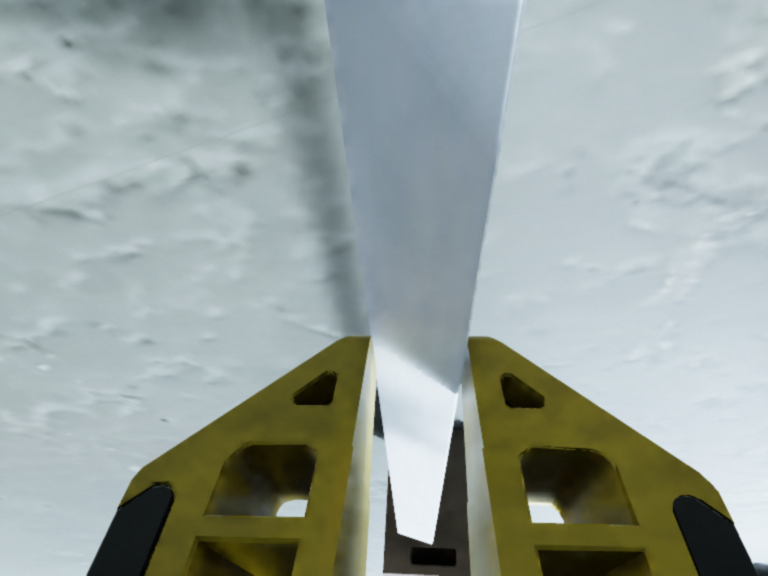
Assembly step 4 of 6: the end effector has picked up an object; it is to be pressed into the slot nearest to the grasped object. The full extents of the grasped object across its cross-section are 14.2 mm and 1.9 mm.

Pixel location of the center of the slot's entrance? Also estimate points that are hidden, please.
[433, 556]
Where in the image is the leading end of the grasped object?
[415, 536]
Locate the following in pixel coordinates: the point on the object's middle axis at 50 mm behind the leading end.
[415, 511]
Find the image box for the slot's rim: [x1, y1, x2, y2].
[410, 547, 456, 566]
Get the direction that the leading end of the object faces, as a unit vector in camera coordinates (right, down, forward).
[0.04, 0.49, 0.87]
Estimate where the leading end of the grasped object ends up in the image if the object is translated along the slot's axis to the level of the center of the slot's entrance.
[417, 555]
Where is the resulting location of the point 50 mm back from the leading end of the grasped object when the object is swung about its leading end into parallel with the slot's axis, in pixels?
[411, 493]
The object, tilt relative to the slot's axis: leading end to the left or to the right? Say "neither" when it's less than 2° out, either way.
neither
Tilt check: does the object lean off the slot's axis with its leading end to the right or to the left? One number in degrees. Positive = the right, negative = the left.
-1
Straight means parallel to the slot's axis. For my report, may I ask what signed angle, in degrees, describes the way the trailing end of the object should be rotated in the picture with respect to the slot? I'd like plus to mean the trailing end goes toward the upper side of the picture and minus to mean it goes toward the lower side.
+7°
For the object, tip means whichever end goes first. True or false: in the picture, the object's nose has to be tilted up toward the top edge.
False
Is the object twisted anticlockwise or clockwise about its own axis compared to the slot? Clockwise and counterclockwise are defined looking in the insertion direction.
Clockwise
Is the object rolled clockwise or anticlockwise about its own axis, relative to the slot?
Clockwise
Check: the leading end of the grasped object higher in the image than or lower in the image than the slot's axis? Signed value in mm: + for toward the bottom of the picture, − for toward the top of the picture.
-0.7
